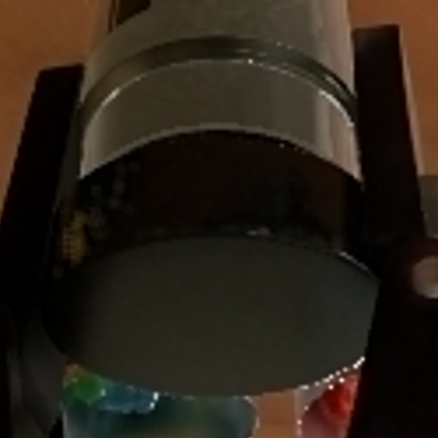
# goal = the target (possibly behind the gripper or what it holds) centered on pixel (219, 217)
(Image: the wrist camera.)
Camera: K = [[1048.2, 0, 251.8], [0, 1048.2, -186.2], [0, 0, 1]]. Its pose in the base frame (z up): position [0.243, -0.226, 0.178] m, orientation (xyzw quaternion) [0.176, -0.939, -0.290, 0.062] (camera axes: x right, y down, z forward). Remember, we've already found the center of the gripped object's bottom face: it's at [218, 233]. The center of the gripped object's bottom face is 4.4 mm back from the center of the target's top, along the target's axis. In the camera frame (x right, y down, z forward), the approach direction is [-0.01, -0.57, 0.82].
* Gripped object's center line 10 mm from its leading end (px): [218, 307]
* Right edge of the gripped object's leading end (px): [383, 233]
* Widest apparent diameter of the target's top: 286 px
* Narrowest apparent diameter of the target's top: 173 px
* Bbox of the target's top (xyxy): [76, 124, 361, 297]
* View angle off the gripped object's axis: 61 degrees
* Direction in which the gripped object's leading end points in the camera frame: [-0.02, -0.63, 0.78]
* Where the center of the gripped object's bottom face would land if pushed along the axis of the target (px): [219, 205]
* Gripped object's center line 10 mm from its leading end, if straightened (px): [217, 303]

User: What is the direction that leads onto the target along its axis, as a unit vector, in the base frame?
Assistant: [0.00, 0.00, -1.00]

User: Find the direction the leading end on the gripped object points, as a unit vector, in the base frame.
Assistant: [0.03, -0.07, -1.00]

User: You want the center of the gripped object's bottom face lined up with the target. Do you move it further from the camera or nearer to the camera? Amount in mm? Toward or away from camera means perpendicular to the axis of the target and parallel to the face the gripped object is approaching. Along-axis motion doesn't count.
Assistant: Further, 3 mm

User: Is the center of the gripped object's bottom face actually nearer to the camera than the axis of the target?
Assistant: Yes

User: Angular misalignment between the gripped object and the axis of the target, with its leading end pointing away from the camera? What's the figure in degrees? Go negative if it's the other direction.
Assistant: -4

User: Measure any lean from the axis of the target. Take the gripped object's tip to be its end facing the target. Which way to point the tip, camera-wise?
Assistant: Away from the camera.

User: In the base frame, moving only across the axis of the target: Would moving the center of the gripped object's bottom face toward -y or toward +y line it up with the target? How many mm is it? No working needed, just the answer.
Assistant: +y, 3 mm

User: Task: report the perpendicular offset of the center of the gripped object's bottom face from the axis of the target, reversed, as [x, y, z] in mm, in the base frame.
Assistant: [-1.0, 2.6, 0.0]

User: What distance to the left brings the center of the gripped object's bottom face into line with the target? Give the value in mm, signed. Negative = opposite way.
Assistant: 0

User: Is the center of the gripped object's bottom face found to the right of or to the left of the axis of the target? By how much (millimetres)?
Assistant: 0 mm
